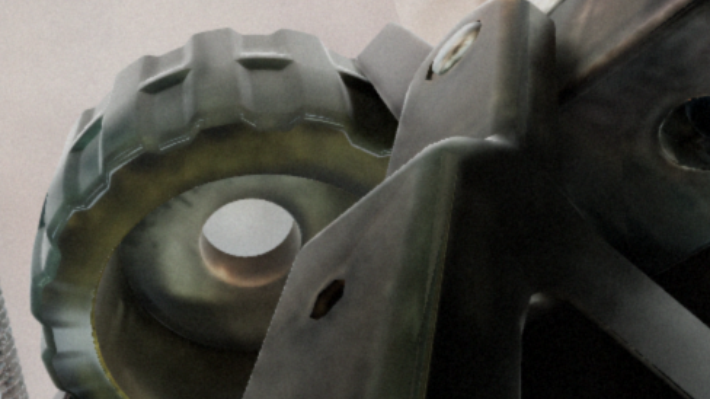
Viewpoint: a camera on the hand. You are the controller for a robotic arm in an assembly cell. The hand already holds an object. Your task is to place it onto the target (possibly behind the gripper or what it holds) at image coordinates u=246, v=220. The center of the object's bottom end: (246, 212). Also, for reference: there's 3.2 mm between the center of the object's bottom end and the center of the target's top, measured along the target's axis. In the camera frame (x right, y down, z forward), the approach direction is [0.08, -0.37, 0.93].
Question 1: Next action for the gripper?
Swing the object's back end 5° left and 4° closer to the camera, pivoting on its leading end. Shift the object 3 mm farther from the camera. Then push it straight on.

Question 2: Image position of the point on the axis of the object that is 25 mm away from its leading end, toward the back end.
(257, 304)

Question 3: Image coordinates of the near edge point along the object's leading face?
(260, 23)

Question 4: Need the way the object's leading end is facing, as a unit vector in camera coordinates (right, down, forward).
[-0.01, -0.44, 0.90]

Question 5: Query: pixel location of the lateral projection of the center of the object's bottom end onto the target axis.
(245, 228)

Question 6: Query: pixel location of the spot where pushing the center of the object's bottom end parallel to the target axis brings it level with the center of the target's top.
(246, 204)

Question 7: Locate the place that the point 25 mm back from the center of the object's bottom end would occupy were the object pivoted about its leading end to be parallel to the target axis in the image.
(241, 291)
